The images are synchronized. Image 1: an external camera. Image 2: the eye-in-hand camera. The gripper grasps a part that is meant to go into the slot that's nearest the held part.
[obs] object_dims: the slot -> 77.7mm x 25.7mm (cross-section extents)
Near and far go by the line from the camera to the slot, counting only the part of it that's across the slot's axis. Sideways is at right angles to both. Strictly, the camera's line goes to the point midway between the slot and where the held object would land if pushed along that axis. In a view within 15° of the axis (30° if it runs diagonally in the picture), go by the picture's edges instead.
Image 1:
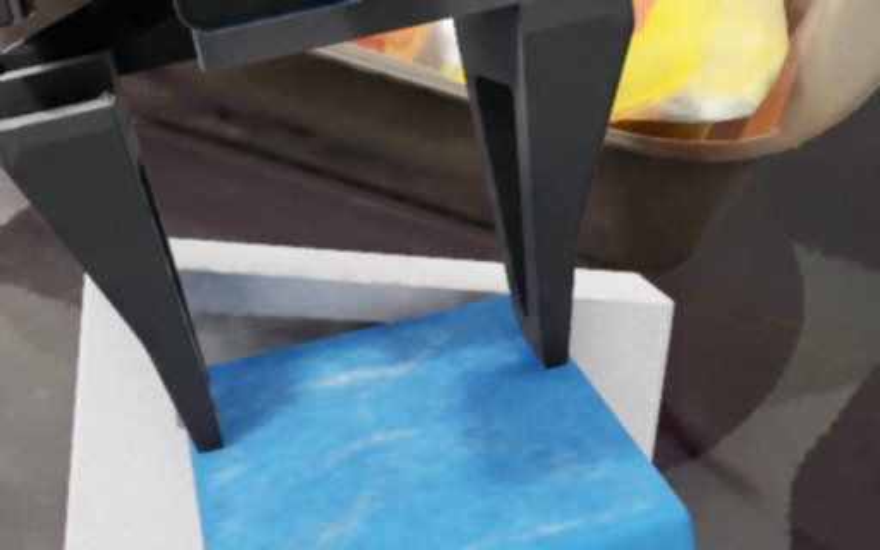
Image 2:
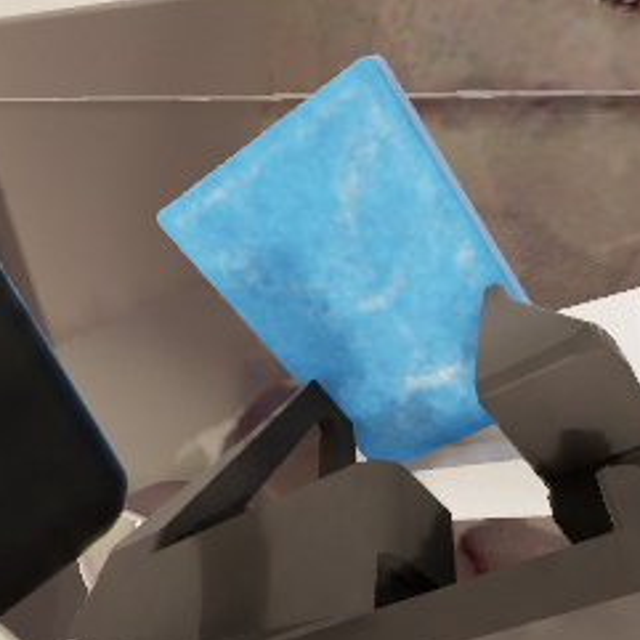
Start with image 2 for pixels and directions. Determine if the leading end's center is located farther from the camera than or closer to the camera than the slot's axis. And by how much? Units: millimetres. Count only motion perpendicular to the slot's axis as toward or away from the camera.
2.3 mm closer
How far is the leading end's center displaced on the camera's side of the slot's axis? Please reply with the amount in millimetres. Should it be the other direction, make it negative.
2.3
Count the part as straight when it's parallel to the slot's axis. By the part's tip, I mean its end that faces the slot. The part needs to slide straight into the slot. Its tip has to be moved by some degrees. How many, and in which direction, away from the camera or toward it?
4 degrees, away from the camera.
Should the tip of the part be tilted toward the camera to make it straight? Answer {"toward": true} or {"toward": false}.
{"toward": false}
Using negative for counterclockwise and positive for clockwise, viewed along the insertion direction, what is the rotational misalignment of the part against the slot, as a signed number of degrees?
-18°
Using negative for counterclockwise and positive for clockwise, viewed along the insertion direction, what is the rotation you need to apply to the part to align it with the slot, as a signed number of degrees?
+18°
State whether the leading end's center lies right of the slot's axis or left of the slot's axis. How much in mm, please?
0.2 mm right
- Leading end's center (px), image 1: (361, 374)
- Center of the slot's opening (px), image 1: (368, 381)
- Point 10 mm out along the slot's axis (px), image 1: (375, 395)
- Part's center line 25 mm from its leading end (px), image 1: (381, 420)
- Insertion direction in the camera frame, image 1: [-0.18, -0.22, 0.96]
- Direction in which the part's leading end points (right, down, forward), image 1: [-0.19, -0.30, 0.93]
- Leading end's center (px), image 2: (469, 417)
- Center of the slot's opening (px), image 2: (467, 415)
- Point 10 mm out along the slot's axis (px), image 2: (452, 396)
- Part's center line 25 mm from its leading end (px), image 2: (430, 364)
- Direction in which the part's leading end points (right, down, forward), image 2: [0.54, 0.76, 0.36]
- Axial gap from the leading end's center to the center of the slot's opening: 0.8 mm
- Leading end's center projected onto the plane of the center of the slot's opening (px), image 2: (470, 418)
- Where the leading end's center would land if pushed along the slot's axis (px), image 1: (361, 373)
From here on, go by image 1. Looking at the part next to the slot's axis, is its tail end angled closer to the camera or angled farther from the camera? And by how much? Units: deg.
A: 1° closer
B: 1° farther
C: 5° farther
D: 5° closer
C
